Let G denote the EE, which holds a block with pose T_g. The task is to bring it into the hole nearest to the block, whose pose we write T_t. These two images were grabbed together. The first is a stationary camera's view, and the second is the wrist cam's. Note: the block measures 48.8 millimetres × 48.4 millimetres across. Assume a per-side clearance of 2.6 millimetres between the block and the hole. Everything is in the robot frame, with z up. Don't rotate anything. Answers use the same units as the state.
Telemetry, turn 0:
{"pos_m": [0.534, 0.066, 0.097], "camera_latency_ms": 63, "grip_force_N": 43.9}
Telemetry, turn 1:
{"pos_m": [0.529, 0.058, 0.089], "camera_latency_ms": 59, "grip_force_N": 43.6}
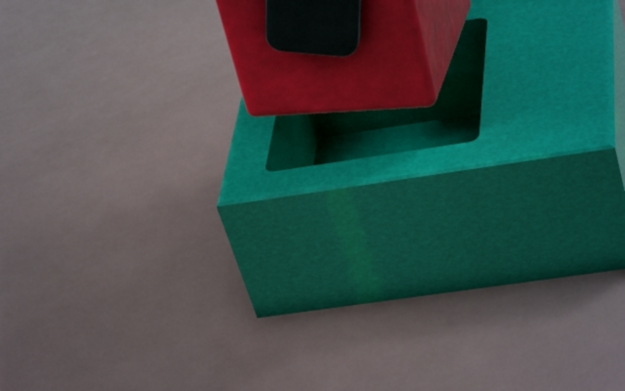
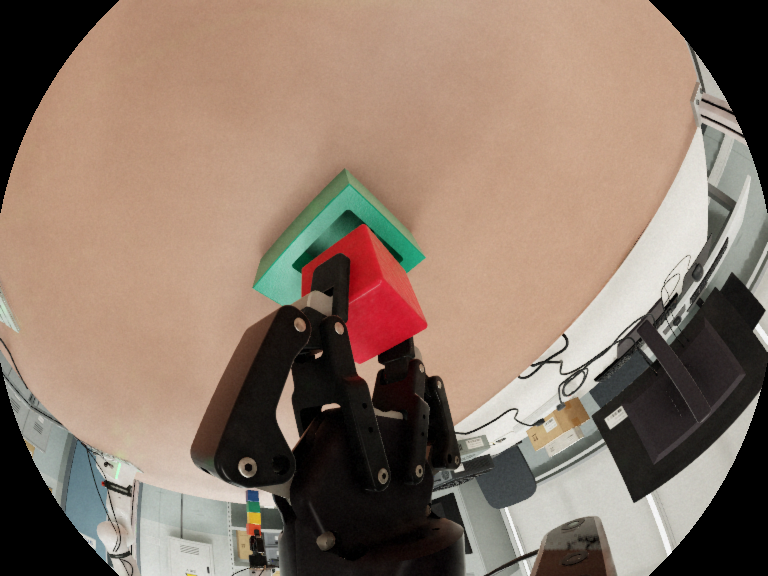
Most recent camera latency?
59 ms
